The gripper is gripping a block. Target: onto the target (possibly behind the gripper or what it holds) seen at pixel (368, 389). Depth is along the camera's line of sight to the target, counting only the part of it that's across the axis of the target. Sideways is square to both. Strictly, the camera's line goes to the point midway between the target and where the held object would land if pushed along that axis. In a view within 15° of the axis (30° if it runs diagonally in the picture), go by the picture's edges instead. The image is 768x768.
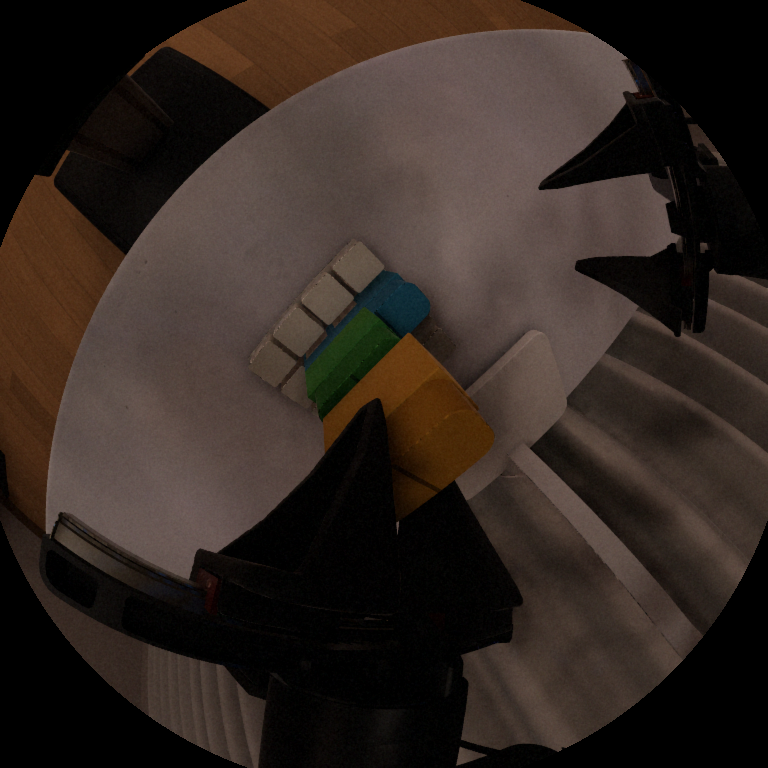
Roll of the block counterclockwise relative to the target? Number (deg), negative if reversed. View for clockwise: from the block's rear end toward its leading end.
1
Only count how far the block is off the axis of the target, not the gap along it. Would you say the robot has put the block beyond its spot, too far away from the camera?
Yes
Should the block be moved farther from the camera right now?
No
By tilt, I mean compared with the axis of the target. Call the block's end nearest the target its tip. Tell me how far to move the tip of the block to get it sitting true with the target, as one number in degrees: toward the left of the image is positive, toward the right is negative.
6°
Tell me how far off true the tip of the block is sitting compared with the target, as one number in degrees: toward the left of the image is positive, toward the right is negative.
-6°
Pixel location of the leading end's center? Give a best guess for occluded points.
[383, 394]
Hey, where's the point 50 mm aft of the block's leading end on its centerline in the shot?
[412, 464]
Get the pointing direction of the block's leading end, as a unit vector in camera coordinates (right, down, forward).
[-0.20, -0.48, 0.85]
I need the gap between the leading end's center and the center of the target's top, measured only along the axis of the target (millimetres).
6.8 mm
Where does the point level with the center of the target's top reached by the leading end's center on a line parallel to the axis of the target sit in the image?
[380, 388]
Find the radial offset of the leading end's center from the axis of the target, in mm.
6.0 mm
